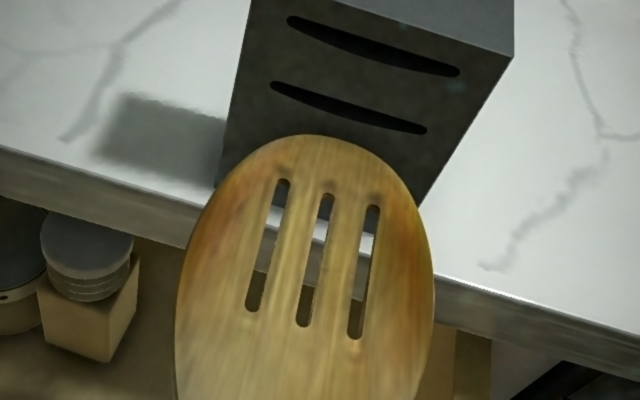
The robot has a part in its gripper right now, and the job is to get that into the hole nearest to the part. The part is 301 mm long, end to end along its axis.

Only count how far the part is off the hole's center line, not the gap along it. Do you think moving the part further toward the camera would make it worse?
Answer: No
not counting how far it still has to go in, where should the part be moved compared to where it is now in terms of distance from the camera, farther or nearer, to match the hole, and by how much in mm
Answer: nearer, 3.5 mm
